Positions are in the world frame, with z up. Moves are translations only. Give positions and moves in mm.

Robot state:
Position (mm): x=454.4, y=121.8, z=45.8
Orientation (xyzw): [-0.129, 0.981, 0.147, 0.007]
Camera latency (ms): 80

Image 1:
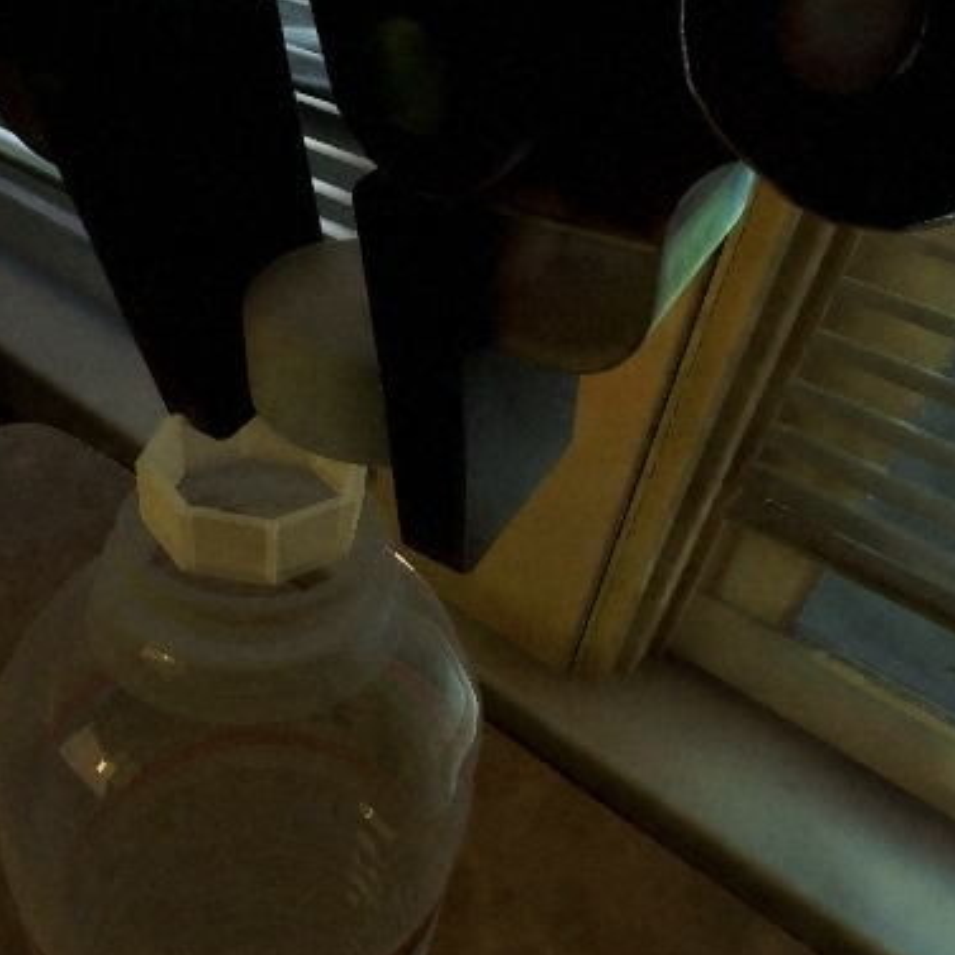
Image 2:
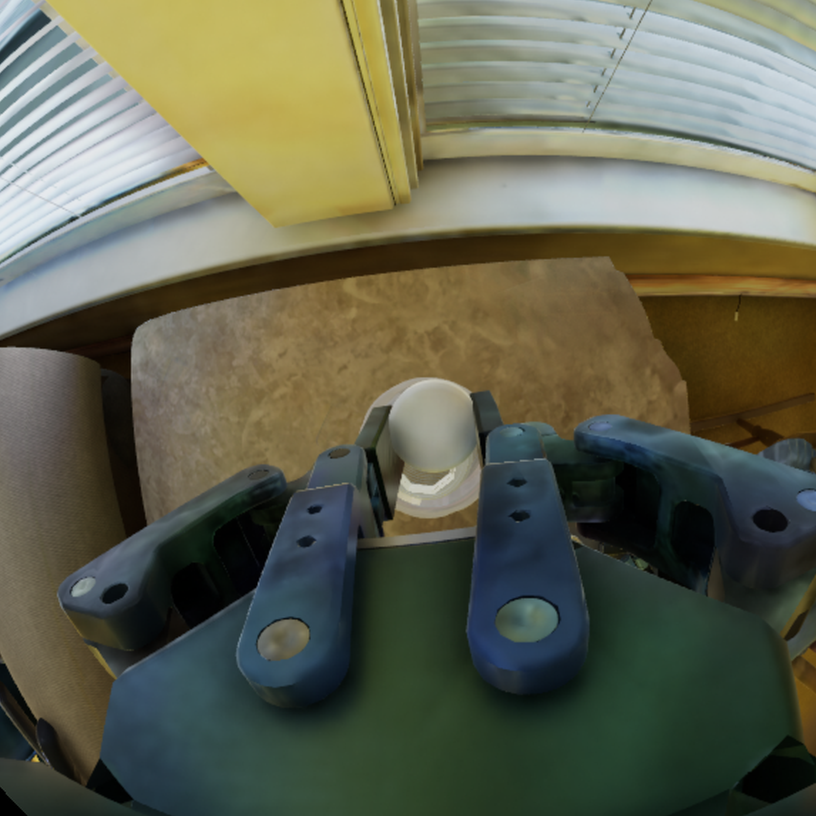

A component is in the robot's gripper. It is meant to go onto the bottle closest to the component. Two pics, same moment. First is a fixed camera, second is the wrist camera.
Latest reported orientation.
[-0.129, 0.981, 0.147, 0.007]
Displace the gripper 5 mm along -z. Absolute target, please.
x=454.4, y=121.8, z=40.8
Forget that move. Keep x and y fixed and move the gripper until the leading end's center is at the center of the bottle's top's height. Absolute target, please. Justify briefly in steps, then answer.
Now at x=454.4, y=121.8, z=45.8
Move by x=0.0, y=0.0, z=-6.1
x: 454.4 + 0.0 = 454.4
y: 121.8 + 0.0 = 121.8
z: 45.8 - 6.1 = 39.7
=> x=454.4, y=121.8, z=39.7
